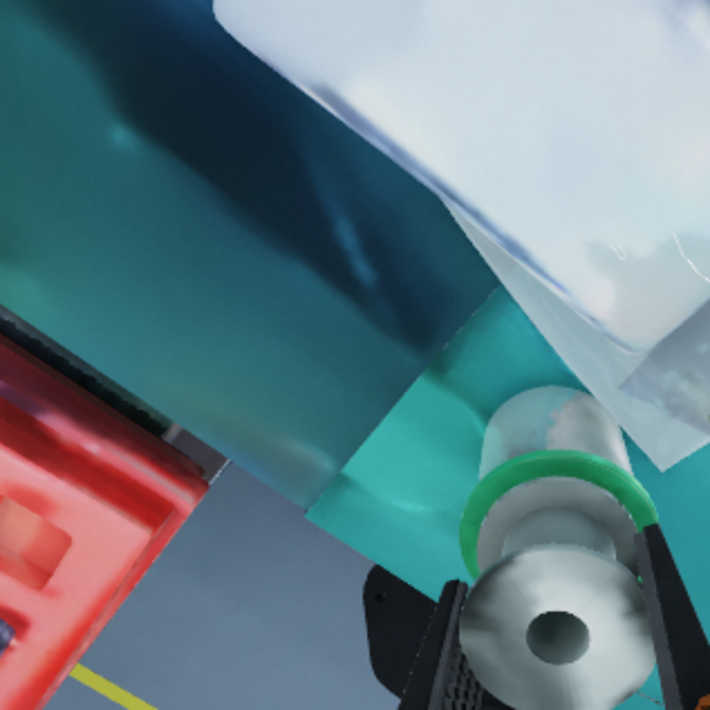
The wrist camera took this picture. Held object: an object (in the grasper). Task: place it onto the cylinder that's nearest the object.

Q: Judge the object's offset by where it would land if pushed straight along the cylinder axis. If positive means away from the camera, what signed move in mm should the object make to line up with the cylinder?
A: +5.3 mm

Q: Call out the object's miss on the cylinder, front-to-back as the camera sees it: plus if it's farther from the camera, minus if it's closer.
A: -5.3 mm

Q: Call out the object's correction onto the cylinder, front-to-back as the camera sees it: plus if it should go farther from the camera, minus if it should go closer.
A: +5.3 mm

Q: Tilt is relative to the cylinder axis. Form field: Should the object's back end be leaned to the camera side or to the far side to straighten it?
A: The back end should be leaned 6° to the far side.
